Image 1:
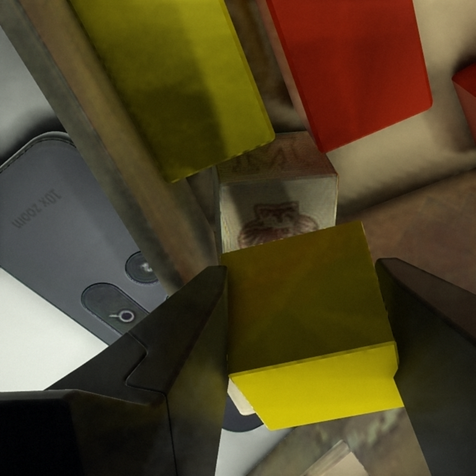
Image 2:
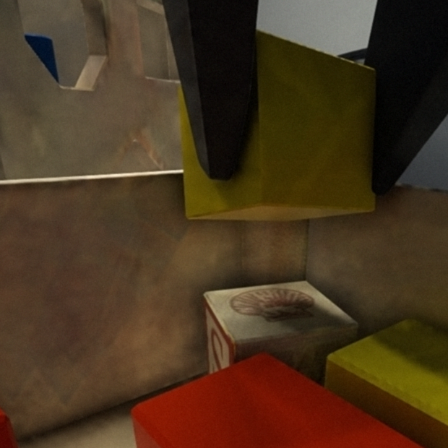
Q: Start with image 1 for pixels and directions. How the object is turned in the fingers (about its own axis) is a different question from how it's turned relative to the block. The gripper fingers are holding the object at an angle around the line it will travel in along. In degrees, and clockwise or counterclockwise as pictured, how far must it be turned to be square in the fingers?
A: 14 degrees, clockwise
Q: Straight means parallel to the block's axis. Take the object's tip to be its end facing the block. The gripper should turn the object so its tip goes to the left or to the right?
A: So the tip goes to the left.
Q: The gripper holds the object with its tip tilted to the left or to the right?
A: The tip is tilted to the right.
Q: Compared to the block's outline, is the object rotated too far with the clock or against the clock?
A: against
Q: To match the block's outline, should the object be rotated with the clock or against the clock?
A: with
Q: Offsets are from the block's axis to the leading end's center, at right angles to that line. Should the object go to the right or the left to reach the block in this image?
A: The left
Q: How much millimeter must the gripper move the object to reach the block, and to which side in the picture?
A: 2 mm to the left
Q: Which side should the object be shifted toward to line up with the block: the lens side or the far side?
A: the far side
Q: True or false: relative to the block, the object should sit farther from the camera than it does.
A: True
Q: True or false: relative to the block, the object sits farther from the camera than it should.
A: False
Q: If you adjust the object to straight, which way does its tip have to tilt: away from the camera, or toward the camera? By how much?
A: Away from the camera, 15 degrees
